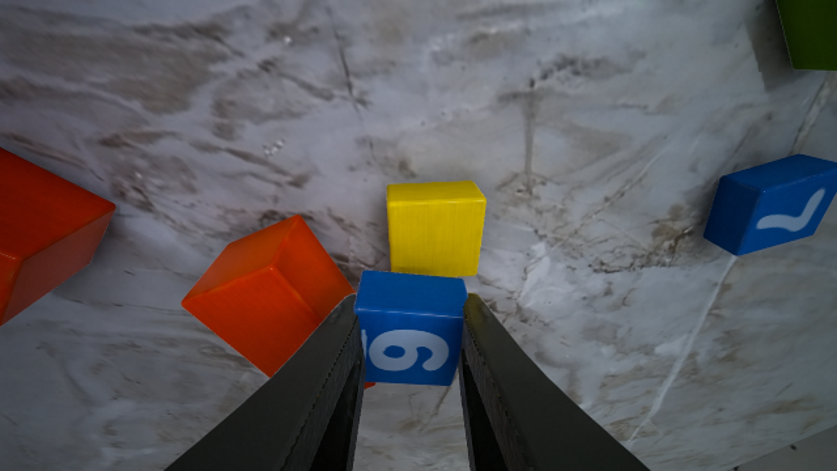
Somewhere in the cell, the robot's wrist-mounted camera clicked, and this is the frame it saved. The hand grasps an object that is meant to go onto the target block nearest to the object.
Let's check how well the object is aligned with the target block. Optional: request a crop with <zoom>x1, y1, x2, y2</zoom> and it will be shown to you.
<zoom>220, 140, 520, 440</zoom>
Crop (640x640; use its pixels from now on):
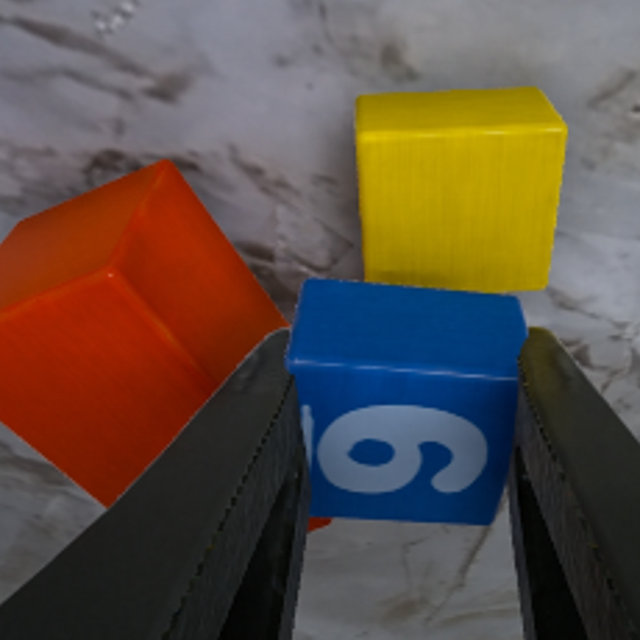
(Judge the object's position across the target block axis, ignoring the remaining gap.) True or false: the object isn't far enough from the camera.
False
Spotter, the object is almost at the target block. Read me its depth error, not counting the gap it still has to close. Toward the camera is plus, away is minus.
-12.7 mm
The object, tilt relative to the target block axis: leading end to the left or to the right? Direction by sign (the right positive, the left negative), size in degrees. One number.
4
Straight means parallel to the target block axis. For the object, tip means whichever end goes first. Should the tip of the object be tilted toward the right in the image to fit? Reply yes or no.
no
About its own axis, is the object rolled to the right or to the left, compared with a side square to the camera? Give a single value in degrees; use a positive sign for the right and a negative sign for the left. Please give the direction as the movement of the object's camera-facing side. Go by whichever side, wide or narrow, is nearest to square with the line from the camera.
6
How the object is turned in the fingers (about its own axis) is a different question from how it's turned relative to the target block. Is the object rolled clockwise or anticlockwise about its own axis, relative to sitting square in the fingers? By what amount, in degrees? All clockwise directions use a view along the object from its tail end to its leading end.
Clockwise, 7°
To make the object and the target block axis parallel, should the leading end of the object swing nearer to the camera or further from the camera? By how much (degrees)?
Nearer, 1°
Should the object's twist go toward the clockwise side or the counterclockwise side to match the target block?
counterclockwise
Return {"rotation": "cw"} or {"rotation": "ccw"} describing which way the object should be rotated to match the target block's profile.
{"rotation": "ccw"}
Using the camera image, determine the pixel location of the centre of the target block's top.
(462, 221)
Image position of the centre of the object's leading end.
(401, 361)
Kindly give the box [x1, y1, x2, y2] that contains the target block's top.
[355, 125, 571, 305]
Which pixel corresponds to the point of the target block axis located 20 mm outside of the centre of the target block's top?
(489, 316)
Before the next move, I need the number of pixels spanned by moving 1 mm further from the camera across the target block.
5.8
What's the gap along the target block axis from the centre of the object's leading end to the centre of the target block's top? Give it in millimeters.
11.9 mm
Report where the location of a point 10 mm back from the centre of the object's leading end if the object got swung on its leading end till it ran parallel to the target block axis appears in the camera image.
(407, 420)
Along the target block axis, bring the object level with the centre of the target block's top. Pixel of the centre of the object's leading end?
(395, 304)
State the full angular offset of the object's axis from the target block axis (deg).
5°
